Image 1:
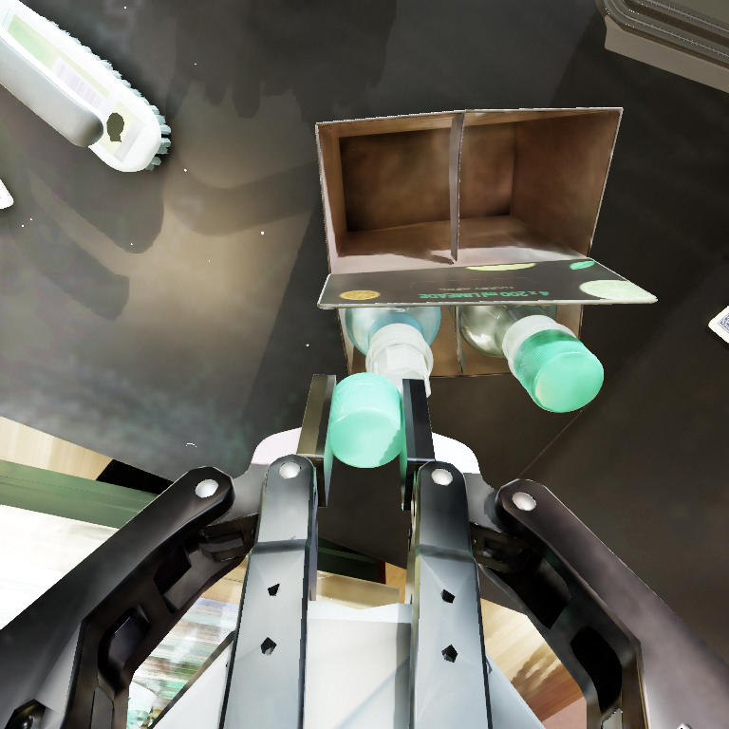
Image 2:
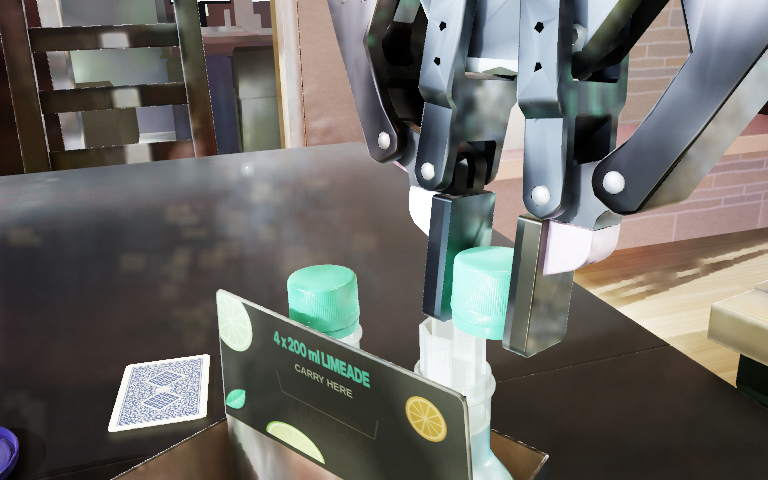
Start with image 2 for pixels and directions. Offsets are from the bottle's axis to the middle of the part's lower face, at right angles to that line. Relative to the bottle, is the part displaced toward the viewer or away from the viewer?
Toward the viewer
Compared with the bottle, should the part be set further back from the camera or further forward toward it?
Further back
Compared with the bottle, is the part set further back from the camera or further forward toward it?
Further forward
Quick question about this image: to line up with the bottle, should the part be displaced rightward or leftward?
It should be displaced leftward.
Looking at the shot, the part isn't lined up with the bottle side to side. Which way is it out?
Right
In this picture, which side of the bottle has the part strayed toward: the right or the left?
It has strayed toward the right.
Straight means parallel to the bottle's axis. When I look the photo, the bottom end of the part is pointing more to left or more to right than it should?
left
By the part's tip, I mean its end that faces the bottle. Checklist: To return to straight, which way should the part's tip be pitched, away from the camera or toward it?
The tip should be pitched 3° away from the camera.
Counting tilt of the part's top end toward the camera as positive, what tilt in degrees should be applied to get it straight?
3°
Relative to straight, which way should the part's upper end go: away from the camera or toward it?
Its upper end should go toward the camera.
